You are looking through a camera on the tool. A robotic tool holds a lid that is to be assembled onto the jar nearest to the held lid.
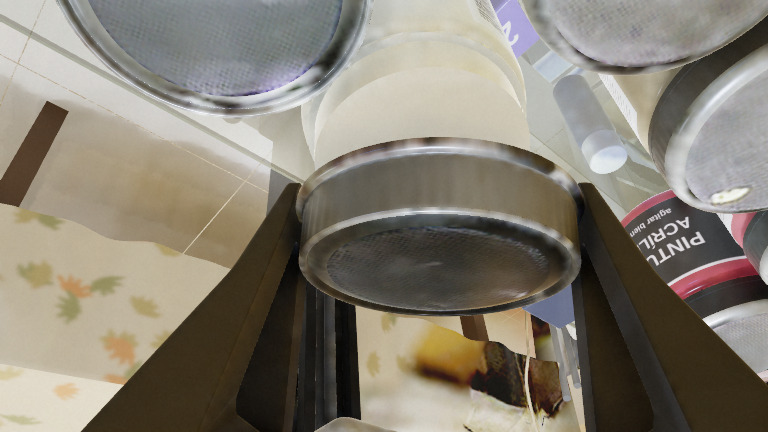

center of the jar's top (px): [422, 162]
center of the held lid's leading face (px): [436, 218]
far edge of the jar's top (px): [436, 232]
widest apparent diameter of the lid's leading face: 287 px
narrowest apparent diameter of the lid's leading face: 134 px
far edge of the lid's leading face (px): [451, 270]
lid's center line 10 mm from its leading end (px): [436, 254]
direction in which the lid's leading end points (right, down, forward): [0.04, -0.89, 0.46]
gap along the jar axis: 23 mm
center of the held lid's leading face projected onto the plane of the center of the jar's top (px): [424, 159]

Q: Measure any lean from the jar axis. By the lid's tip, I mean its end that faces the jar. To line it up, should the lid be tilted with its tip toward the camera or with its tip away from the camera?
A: Tilt it 15° with its tip away from the camera.

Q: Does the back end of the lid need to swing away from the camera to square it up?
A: No

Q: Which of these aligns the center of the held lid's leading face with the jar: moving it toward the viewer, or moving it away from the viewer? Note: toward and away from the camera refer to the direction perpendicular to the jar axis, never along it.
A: away

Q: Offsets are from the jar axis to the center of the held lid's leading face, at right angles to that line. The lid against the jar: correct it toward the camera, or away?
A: away

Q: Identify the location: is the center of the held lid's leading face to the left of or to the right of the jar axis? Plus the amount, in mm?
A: 1 mm right

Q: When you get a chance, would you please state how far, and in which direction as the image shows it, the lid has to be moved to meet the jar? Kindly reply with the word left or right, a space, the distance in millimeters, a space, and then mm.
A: left 1 mm
